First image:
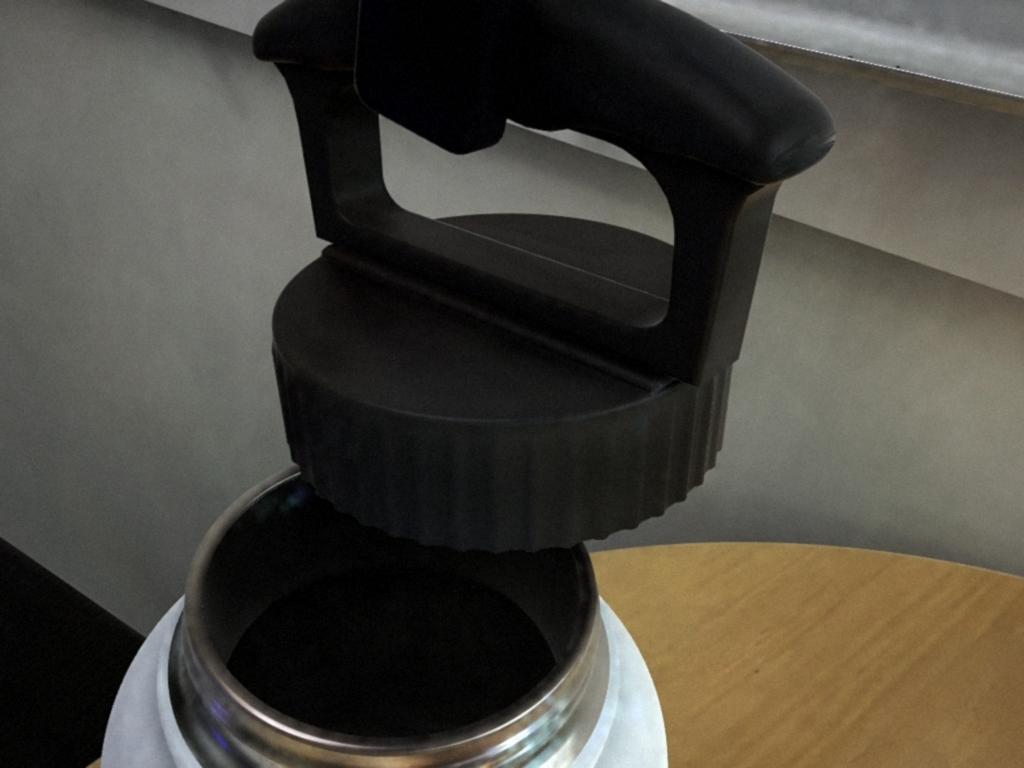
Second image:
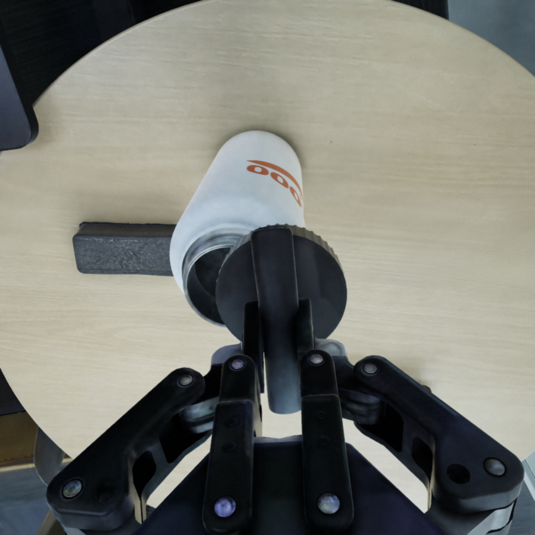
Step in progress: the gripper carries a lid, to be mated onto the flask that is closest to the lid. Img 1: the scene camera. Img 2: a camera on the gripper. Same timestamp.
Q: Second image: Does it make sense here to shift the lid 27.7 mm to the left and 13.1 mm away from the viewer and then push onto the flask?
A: No. Swing the lid's tail end 7.7° away from the viewer, pivoting on its leading end. Then make that move, and guide it straight on.
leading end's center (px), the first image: (505, 413)
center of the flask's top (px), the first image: (394, 573)
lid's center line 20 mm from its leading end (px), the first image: (504, 300)
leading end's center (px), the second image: (281, 282)
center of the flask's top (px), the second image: (231, 288)
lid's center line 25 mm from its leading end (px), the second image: (280, 301)
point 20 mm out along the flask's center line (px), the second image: (227, 307)
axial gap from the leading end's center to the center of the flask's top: 9.0 mm
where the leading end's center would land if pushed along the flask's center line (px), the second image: (281, 275)
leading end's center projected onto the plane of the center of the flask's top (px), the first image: (501, 456)
